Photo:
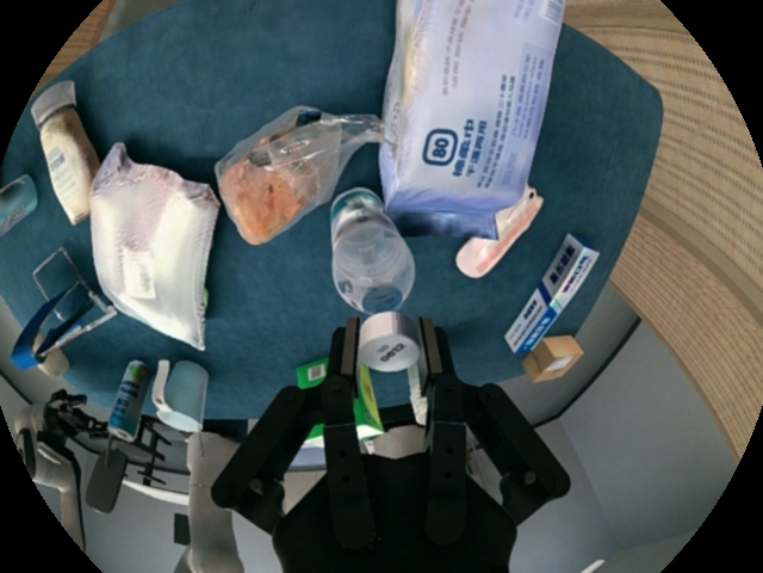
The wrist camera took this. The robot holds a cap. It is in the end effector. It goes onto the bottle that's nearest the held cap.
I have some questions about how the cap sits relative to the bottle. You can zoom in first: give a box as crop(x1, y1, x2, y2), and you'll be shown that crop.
crop(300, 270, 420, 390)
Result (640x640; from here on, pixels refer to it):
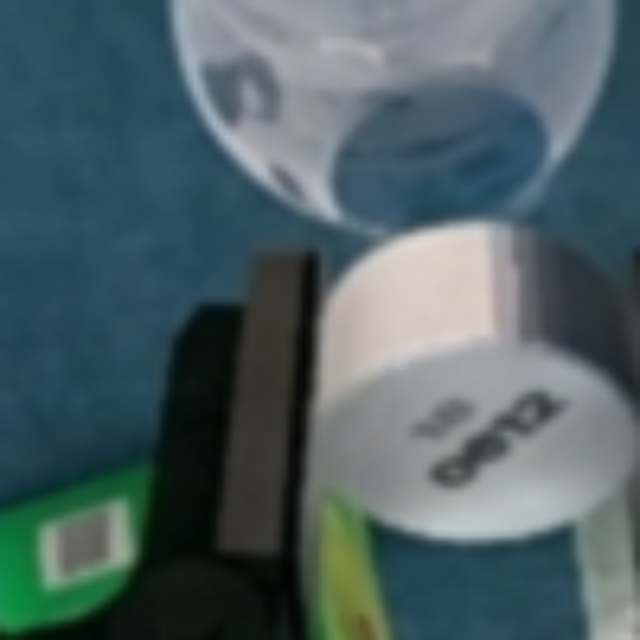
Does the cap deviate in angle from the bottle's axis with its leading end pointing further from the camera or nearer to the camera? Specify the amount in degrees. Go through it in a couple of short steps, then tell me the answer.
Leading end at (477, 327)
10 mm back along its center line: (479, 404)
If it were straight, that would be at (498, 403)
The difference has a component of 2.9 px nearer to the camera
At about 6.43 px/mm, that's 2.9 / 6.43 = 0.5 mm
Its back end leans asin(0.5 / 10) = 3° that way, so its leading end points further from the camera
Answer: further, 3°
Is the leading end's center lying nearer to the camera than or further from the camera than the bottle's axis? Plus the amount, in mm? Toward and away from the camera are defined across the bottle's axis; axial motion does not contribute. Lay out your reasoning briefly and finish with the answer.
Leading end at (477, 327), bottle at (465, 249)
Gap along the axis ≈ 14.2 mm
Pushed straight on, it lands at (449, 229)
Its miss has a component of 23.6 px nearer to the camera
Scale that way ≈ 6.52 px/mm
Offset = 23.6 / 6.52 = 3.6 mm
Answer: nearer, 3.6 mm
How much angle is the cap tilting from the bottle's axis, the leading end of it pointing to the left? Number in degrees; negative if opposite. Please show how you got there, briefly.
Leading end at (477, 327)
10 mm back along its center line: (479, 404)
If it were straight, that would be at (498, 403)
The difference has a component of 18.2 px to the left
At about 10.68 px/mm, that's 18.2 / 10.68 = 1.7 mm
Its back end leans asin(1.7 / 10) = 10° that way, so its leading end points to the right
Answer: -10
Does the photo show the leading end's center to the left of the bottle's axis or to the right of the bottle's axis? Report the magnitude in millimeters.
left, 1.0 mm
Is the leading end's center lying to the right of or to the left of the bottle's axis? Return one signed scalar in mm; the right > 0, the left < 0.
-1.0
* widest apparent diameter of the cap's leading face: 309 px
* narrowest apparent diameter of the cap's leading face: 206 px
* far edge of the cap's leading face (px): (502, 421)
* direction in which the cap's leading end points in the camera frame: [-0.01, -0.62, 0.79]
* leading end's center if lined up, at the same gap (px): (493, 346)
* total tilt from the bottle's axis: 10°
